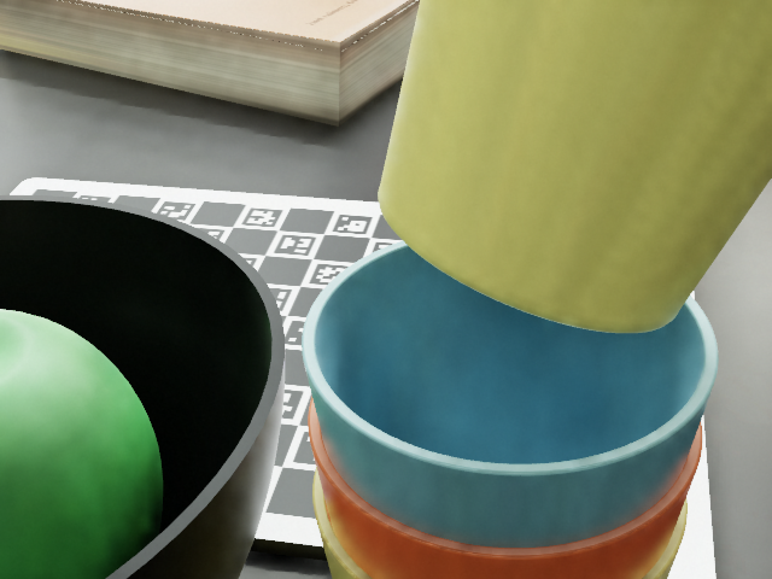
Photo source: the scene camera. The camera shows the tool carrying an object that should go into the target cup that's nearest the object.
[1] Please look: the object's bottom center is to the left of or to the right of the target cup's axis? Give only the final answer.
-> Right
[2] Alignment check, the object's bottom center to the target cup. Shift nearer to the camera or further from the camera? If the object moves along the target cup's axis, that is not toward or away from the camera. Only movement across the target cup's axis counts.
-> Nearer
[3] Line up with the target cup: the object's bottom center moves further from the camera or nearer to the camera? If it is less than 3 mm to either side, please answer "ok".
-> ok
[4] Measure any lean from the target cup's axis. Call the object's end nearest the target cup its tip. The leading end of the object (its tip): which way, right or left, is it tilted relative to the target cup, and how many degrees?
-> Left, 19°
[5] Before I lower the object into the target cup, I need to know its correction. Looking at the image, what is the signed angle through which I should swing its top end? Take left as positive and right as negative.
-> 19°
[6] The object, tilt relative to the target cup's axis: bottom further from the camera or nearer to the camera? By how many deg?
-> Nearer, 12°
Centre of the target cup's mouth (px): (506, 330)
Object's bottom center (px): (524, 253)
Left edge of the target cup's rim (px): (316, 320)
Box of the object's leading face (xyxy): [376, 182, 671, 339]
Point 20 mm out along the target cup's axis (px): (510, 240)
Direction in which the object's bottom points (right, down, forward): [-0.33, 0.86, 0.40]
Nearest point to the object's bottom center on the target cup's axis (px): (509, 258)
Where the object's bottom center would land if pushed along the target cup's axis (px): (520, 325)
